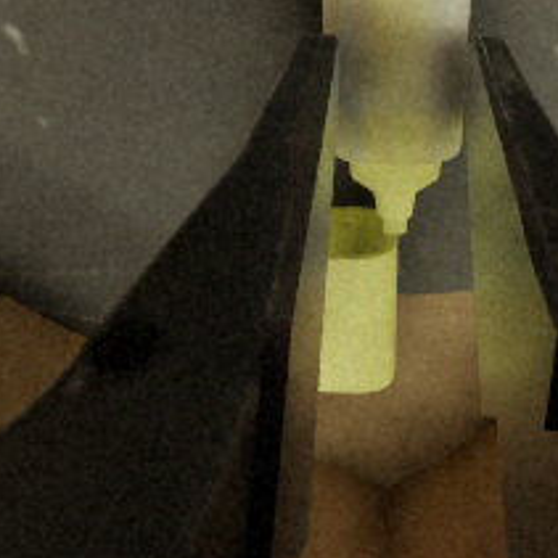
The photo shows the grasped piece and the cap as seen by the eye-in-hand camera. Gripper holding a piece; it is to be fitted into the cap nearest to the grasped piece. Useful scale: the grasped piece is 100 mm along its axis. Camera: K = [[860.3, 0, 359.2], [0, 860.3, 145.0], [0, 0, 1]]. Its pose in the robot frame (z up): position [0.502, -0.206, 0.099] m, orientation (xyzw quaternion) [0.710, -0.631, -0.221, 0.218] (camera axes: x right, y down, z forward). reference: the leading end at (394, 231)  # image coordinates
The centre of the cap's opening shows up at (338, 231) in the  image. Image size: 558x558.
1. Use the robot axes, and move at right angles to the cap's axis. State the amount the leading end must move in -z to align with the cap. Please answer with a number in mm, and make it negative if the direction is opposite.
1.8
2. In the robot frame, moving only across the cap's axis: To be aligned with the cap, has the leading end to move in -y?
no
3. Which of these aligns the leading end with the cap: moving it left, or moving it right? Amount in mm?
left, 11.1 mm
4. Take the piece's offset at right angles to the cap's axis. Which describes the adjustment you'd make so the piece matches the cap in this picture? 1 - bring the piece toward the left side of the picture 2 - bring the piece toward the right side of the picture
1
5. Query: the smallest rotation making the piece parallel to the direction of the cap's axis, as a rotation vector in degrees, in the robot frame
[0, 1, 0]
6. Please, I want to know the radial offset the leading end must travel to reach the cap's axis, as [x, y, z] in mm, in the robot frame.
[-1.4, 11.1, -1.8]
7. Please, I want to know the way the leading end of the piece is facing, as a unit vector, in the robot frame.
[-0.99, -0.12, -0.02]
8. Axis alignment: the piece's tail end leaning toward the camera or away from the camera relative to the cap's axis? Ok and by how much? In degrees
toward, 1.3 deg
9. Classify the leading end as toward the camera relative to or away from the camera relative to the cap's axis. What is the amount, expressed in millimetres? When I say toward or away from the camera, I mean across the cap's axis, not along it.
toward, 2.3 mm
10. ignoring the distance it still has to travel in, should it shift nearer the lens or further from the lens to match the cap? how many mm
further from the lens, 2.3 mm
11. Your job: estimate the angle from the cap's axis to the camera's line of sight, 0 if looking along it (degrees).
48.2 deg
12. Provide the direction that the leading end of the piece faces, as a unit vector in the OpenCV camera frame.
[0.02, 0.79, 0.61]
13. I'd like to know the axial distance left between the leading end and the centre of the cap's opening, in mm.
1.8 mm
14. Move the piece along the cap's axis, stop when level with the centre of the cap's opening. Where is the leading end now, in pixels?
(394, 238)
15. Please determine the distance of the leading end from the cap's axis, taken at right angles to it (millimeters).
11.4 mm
